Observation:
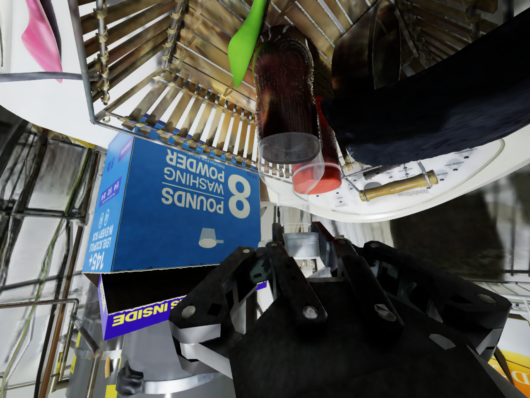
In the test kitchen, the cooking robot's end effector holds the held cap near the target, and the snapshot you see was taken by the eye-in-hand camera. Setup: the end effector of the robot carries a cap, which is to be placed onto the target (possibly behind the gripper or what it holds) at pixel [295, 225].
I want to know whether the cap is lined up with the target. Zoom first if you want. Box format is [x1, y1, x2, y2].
[260, 190, 360, 290]
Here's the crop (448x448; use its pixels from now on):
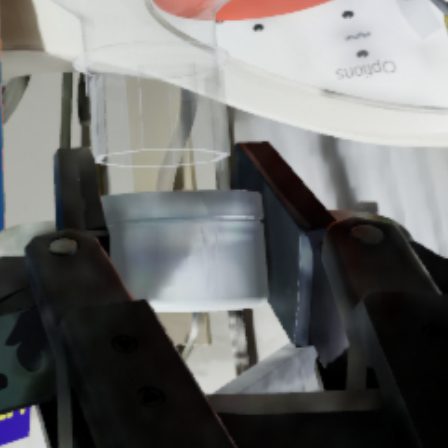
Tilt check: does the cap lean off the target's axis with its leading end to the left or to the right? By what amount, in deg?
0°
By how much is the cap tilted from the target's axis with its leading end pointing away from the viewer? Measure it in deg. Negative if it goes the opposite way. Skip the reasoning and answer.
-1
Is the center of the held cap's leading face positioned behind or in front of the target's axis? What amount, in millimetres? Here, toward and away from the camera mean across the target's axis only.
Can't tell exactly from this view: probably between 6 mm in front and 6 mm behind. I'd look again from closer, or from another side.
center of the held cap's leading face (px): (174,196)
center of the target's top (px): (159,158)
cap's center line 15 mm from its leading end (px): (180,280)
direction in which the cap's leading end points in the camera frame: [-0.02, -0.97, 0.26]
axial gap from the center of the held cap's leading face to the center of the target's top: 8 mm
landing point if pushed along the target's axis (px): (171,155)
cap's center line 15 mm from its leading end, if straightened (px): (180,280)
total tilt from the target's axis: 1°
